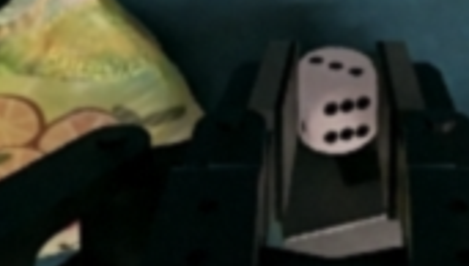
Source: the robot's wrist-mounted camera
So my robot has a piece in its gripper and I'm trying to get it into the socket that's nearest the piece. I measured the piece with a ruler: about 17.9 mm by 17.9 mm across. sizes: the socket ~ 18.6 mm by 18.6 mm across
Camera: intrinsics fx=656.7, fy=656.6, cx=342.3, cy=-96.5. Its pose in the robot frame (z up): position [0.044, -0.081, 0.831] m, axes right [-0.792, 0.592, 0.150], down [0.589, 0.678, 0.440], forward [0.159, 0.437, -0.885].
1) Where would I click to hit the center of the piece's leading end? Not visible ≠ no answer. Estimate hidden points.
(335, 130)
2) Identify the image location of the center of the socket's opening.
(370, 150)
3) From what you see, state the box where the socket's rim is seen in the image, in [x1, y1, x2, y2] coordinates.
[325, 117, 417, 187]
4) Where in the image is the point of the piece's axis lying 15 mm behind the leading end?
(335, 76)
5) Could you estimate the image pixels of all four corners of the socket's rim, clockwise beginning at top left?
(325, 131), (392, 117), (417, 170), (345, 187)
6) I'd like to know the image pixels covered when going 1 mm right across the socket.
3.9
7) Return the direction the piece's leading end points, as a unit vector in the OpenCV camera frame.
[-0.01, 0.95, 0.30]
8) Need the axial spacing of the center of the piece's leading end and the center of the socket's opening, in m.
0.0104 m
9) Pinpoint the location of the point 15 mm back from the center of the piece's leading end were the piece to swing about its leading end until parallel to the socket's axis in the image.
(335, 82)
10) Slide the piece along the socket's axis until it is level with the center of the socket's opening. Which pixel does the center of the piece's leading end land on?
(335, 161)
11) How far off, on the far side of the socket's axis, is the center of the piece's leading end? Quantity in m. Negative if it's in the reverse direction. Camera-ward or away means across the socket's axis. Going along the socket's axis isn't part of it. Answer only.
-0.0038
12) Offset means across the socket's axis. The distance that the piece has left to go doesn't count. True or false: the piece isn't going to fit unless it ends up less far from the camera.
False
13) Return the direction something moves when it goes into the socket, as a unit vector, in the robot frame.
[0.60, 0.80, 0.00]
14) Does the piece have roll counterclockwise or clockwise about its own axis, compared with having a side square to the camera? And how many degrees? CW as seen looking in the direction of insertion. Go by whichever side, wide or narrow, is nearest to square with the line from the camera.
Counterclockwise, 17°
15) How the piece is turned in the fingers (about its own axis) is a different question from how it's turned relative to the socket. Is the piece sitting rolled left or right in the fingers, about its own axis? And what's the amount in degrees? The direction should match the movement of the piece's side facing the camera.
Right, 18°
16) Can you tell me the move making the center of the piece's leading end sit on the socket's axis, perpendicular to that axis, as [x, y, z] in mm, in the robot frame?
[-7.4, 5.6, -2.2]
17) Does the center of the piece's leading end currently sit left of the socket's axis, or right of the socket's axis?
Left
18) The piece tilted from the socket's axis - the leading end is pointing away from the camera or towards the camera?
Towards
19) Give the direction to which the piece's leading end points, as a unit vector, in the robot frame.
[0.62, 0.77, 0.15]
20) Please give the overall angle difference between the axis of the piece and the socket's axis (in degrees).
9°
